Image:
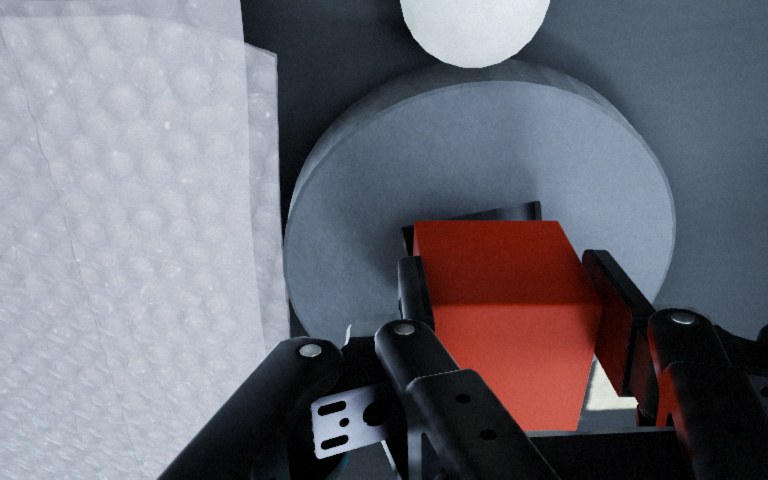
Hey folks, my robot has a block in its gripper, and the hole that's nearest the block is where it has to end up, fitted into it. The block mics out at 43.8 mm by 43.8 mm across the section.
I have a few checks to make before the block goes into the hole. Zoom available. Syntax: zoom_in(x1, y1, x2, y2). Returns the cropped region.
zoom_in(360, 80, 760, 480)
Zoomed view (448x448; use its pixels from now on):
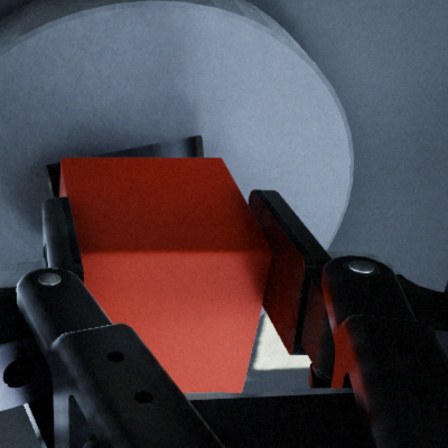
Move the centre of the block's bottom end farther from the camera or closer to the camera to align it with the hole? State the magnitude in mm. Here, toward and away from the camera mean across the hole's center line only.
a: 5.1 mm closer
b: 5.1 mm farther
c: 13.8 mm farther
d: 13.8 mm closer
b
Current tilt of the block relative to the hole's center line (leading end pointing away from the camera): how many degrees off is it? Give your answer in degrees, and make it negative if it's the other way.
4
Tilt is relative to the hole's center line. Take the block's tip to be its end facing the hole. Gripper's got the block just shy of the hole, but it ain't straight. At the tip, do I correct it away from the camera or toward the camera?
Toward
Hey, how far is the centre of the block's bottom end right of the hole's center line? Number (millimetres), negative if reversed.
-0.1
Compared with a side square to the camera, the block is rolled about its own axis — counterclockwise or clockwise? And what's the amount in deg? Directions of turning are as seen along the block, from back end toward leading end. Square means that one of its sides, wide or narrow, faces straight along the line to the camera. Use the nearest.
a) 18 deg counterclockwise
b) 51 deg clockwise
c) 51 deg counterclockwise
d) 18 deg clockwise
d
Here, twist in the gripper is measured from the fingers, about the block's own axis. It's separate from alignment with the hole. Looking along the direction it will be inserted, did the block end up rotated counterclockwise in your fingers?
No
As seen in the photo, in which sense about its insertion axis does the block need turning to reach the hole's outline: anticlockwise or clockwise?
anticlockwise
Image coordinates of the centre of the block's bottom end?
[134, 223]
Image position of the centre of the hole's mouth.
[132, 212]
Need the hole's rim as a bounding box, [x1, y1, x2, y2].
[43, 134, 212, 280]
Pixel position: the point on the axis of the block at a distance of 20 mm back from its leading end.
[146, 266]
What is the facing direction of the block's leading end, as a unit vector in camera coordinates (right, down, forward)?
[-0.03, -0.50, 0.86]
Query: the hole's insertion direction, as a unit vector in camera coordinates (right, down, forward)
[-0.03, -0.56, 0.83]
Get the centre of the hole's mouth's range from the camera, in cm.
21.6 cm
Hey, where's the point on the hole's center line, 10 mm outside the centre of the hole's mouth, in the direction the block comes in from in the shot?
[137, 233]
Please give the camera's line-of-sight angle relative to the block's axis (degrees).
35
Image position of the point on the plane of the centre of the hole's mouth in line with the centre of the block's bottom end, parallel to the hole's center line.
[128, 199]
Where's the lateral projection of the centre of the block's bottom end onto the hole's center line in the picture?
[138, 237]
